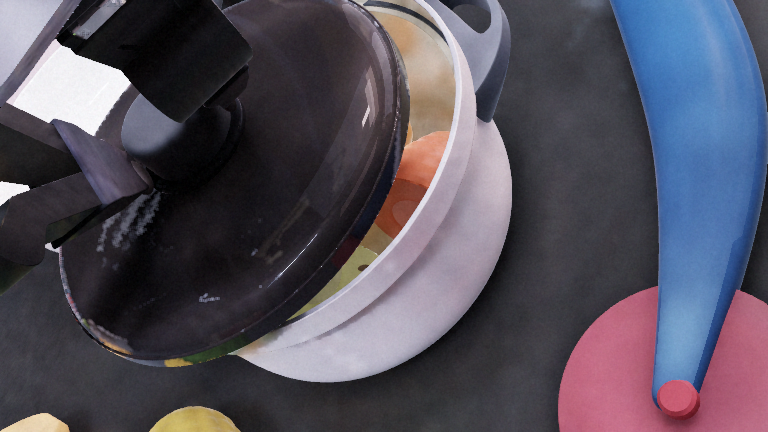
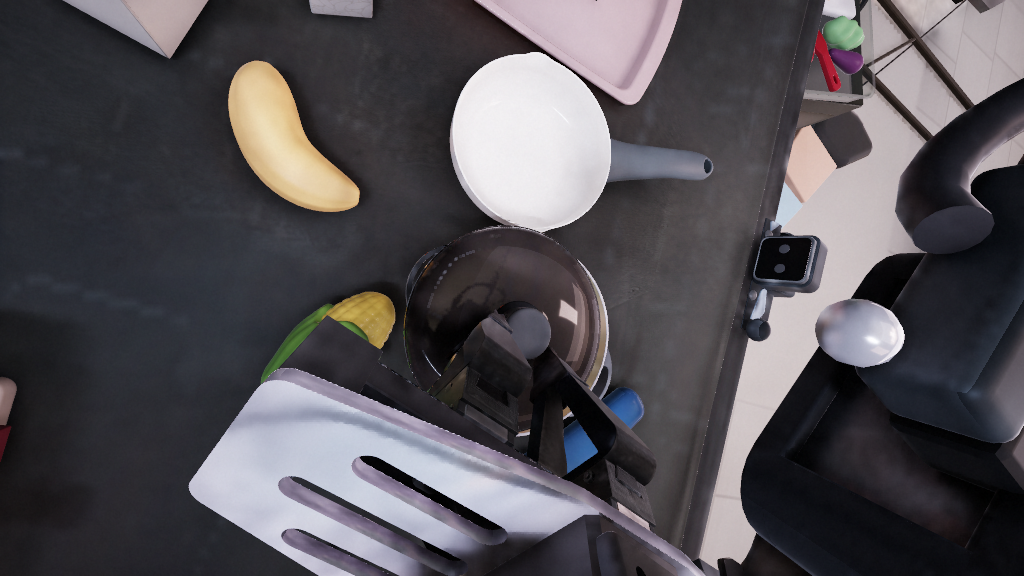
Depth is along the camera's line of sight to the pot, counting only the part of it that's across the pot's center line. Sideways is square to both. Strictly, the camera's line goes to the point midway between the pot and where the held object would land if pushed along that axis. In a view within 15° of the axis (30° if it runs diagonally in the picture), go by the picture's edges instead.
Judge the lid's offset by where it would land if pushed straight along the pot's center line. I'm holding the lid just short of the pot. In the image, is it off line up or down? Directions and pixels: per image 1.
down
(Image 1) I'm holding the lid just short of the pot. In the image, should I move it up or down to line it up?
up
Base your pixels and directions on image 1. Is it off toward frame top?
No
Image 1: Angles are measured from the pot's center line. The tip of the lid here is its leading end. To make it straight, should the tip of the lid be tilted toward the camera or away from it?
The tip should be tilted 1.6° away from the camera.
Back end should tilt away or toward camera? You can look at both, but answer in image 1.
toward
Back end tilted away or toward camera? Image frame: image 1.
away
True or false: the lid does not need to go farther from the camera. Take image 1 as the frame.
True
